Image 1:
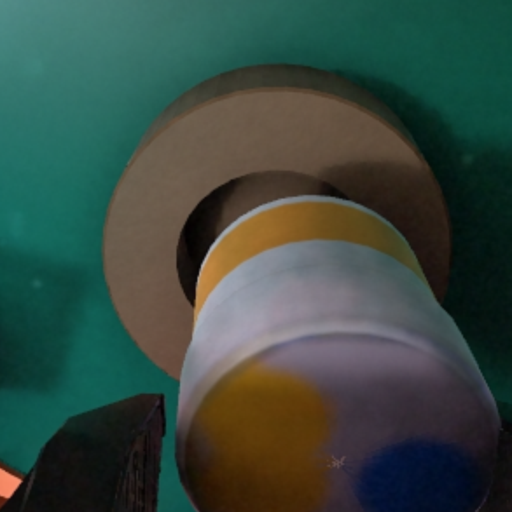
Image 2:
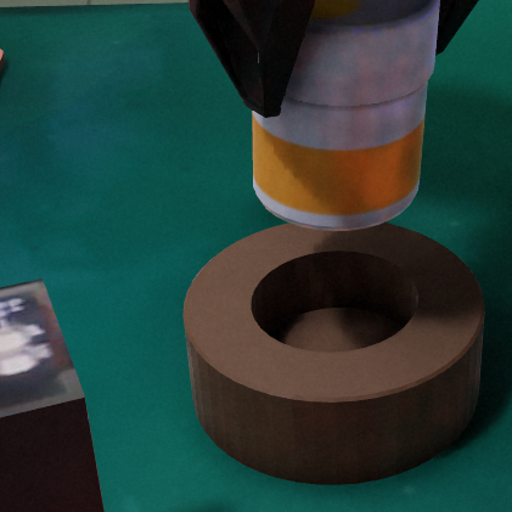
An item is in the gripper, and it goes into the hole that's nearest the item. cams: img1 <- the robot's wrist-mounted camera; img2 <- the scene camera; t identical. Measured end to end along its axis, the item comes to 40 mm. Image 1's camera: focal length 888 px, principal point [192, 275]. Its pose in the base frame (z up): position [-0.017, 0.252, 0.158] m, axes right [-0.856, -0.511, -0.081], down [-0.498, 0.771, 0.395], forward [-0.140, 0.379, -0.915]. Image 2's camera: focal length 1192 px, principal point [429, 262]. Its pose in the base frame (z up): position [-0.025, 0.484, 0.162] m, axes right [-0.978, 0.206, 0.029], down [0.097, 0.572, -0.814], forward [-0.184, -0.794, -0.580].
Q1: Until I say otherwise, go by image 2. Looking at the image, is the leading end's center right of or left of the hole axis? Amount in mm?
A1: 0.7 mm right
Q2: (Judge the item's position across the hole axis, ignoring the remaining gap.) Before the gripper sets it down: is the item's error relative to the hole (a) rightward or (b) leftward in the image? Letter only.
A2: a
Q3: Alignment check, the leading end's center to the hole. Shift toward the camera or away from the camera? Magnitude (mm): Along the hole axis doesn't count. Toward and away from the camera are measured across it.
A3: 6.2 mm toward
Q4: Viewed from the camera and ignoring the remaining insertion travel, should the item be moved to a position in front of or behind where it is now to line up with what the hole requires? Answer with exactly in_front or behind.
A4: in_front
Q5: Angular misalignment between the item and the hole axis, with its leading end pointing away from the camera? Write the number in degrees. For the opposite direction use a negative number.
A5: 1
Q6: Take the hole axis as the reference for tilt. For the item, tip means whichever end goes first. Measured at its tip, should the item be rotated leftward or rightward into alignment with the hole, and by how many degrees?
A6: Rightward, 2°
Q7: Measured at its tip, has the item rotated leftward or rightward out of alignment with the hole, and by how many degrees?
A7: Leftward, 2°
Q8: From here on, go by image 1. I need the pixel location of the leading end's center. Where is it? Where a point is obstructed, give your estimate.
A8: [307, 292]
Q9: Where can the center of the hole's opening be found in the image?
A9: [274, 262]
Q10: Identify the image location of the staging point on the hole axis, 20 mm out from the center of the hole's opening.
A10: [275, 314]
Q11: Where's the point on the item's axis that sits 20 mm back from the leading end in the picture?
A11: [316, 365]
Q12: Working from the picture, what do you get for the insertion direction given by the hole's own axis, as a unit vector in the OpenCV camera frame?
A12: [0.08, -0.40, 0.91]
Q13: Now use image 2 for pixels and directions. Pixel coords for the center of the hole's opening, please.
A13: [335, 298]
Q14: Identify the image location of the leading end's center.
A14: [336, 186]
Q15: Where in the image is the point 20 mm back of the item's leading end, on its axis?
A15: [338, 91]
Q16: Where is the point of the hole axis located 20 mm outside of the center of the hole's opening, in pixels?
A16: [333, 212]
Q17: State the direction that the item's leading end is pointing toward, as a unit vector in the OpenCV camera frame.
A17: [-0.07, 0.81, 0.59]
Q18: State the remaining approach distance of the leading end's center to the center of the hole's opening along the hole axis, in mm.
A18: 21.8 mm
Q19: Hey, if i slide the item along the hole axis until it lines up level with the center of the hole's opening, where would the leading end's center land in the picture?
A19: [338, 279]
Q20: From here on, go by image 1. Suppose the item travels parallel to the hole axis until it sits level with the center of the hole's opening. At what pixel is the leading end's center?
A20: [302, 238]
